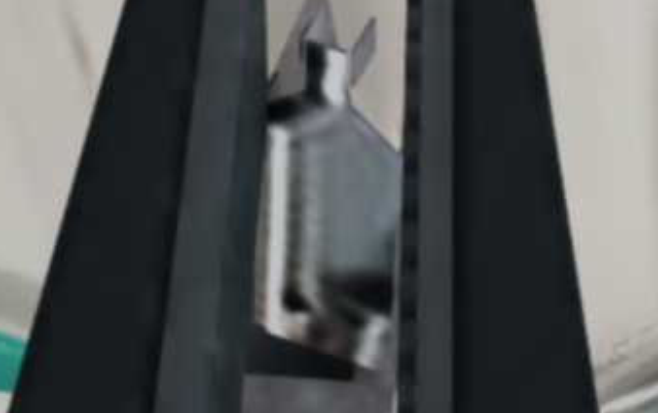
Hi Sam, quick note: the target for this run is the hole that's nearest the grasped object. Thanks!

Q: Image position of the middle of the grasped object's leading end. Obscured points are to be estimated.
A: (332, 332)
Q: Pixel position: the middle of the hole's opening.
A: (279, 351)
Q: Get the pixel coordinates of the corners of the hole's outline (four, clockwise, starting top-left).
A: (207, 322), (357, 332), (353, 381), (201, 370)
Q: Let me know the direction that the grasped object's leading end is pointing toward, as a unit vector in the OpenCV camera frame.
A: [0.02, 0.73, 0.68]
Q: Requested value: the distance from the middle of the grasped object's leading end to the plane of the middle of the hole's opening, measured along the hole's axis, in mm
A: 3 mm
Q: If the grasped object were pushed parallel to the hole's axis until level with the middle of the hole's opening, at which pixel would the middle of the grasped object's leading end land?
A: (331, 352)
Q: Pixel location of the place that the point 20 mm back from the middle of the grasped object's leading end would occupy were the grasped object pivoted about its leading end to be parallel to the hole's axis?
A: (336, 168)
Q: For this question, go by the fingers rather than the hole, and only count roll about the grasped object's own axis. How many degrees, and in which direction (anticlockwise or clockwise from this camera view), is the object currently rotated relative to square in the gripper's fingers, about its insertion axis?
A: 21°, clockwise
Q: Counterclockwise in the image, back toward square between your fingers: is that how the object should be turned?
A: Yes
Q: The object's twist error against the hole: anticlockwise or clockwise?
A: The twist error is clockwise.
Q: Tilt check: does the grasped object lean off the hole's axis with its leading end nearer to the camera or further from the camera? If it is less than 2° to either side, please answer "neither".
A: neither
